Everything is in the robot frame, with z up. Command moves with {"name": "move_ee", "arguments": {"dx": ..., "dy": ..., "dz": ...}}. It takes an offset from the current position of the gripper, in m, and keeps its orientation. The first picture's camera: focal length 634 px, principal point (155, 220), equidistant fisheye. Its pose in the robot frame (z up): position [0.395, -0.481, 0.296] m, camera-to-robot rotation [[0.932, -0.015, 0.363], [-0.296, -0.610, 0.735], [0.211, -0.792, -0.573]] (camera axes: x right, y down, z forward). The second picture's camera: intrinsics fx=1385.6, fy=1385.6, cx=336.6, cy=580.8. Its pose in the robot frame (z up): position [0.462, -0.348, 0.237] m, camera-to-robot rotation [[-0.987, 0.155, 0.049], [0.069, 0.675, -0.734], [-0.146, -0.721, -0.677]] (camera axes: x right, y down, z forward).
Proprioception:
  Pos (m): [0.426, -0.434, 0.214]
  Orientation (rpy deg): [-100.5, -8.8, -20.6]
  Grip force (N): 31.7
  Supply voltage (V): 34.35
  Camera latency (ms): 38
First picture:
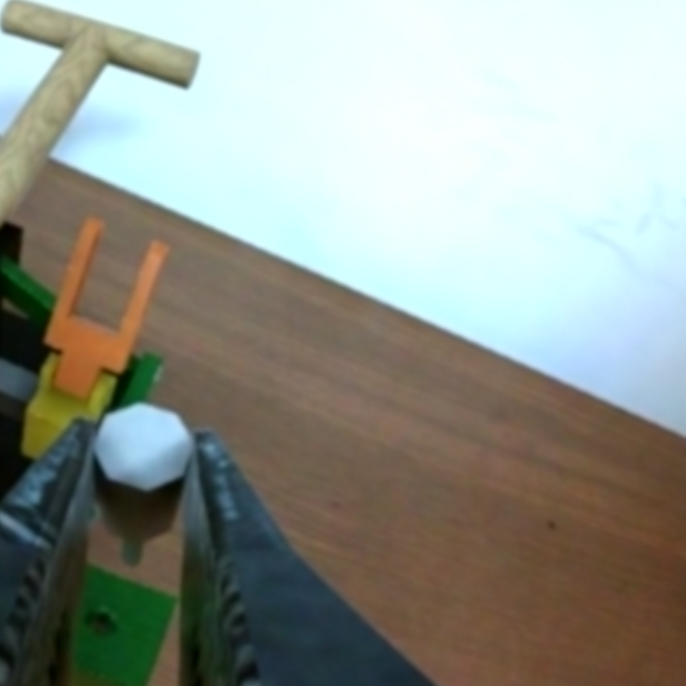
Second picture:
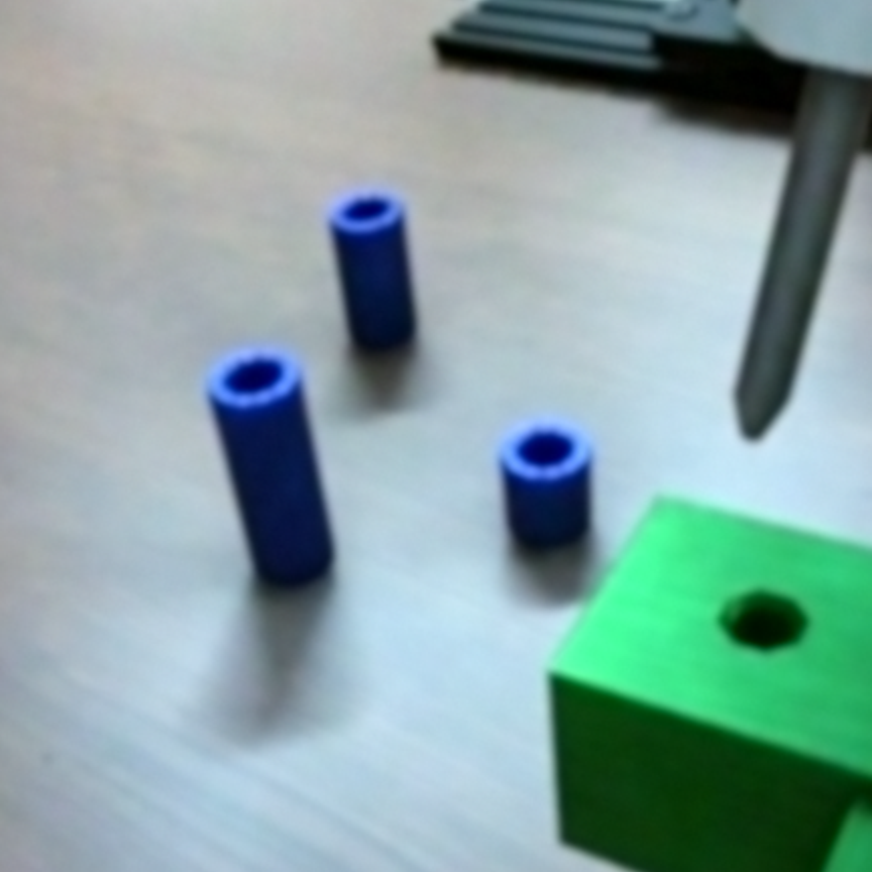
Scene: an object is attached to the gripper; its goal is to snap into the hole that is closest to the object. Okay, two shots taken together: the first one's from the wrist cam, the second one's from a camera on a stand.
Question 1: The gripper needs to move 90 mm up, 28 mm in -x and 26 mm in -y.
{"name": "move_ee", "arguments": {"dx": -0.028, "dy": -0.026, "dz": 0.090}}
